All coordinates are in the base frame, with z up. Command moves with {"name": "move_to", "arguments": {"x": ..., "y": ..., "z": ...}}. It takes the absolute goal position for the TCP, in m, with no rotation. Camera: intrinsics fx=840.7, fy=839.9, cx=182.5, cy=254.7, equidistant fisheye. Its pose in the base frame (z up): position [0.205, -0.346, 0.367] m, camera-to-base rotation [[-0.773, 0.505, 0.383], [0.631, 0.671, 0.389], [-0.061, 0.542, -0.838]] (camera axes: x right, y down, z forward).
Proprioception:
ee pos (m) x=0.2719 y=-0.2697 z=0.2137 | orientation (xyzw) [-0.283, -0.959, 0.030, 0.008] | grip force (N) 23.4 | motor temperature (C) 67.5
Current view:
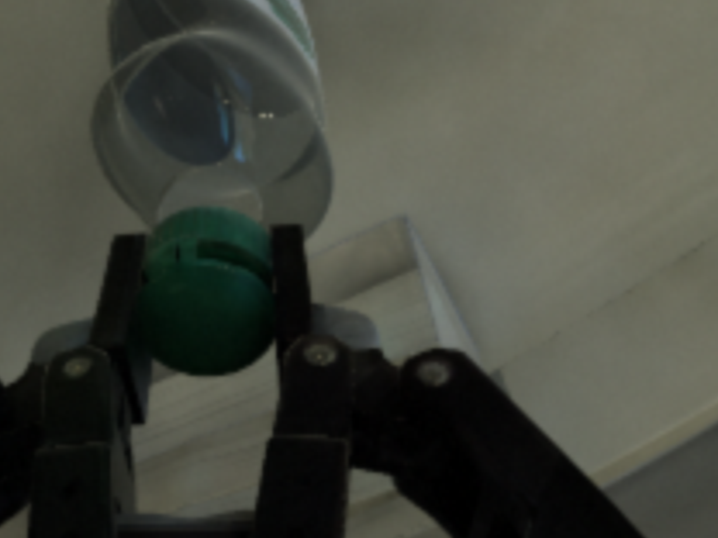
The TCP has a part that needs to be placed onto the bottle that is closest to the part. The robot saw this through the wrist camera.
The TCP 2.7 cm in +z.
{"name": "move_to", "arguments": {"x": 0.2719, "y": -0.2697, "z": 0.2407}}
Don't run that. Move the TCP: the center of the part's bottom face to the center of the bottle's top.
{"name": "move_to", "arguments": {"x": 0.2687, "y": -0.2742, "z": 0.2000}}
